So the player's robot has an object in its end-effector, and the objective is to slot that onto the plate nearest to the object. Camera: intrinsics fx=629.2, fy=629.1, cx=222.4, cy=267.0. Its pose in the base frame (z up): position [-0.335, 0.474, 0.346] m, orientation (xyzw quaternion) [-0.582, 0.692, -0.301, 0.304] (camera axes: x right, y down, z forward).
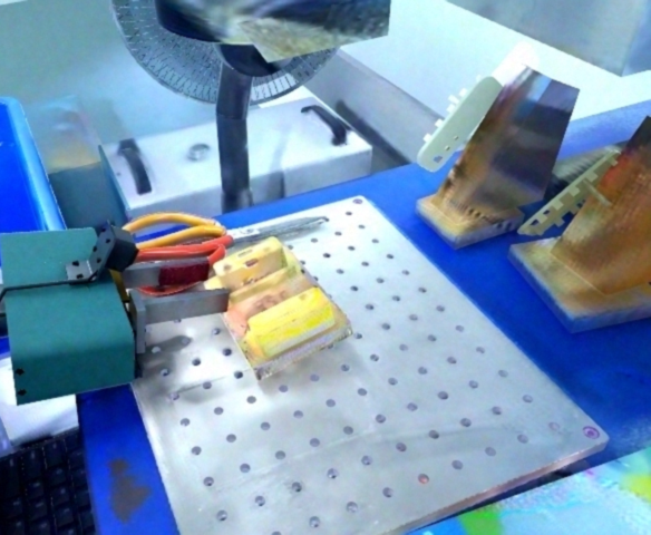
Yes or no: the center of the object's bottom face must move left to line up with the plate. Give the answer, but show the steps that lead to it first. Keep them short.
Bottom at x=274, y=312, plate at x=306, y=338
Gap along the axis ≈ 17.6 mm
Pushed straight on, it lands at x=275, y=328
Its miss has a component of 31.7 px left
Scale that way ≈ 1.32 px/mm
Offset = 31.7 / 1.32 = 24.0 mm
So: No

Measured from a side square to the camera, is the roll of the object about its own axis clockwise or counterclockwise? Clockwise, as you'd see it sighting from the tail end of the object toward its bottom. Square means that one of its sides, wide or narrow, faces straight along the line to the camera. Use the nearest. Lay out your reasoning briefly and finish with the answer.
Across its bottom, its midline runs from x=230, y=333 to x=318, y=290
Square to the camera, that would run from x=227, y=327 to x=321, y=296
So it's rolled about 11° counterclockwise
So: Counterclockwise

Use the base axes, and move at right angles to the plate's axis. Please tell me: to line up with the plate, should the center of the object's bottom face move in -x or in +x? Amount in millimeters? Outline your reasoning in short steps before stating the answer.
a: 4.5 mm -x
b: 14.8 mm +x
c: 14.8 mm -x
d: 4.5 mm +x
Move right ≈ 24.0 mm, along [-0.22, -0.98, 0.00]
Move away from the camera ≈ -9.7 mm, along [0.98, -0.22, 0.00]
x: 24.0 × -0.22 + -9.7 × 0.98 = -14.8 mm
So: c

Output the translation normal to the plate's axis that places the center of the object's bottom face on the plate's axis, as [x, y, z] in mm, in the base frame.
[-14.7, -21.2, 0.0]

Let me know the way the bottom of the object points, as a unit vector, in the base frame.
[-0.03, -0.21, -0.98]

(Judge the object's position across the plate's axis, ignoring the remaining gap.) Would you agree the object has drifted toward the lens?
No

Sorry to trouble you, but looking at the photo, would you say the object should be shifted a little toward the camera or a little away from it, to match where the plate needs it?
toward

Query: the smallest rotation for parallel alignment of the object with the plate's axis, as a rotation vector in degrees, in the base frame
[12, -2, 0]

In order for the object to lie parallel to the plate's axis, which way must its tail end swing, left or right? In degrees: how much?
Right, 12°

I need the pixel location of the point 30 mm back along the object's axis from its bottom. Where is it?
x=264, y=282

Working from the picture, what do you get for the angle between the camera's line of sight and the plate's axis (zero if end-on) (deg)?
44°

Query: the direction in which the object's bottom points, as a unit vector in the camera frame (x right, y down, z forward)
[0.28, 0.74, 0.61]

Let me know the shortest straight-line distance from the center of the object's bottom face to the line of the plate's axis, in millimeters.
25.9 mm
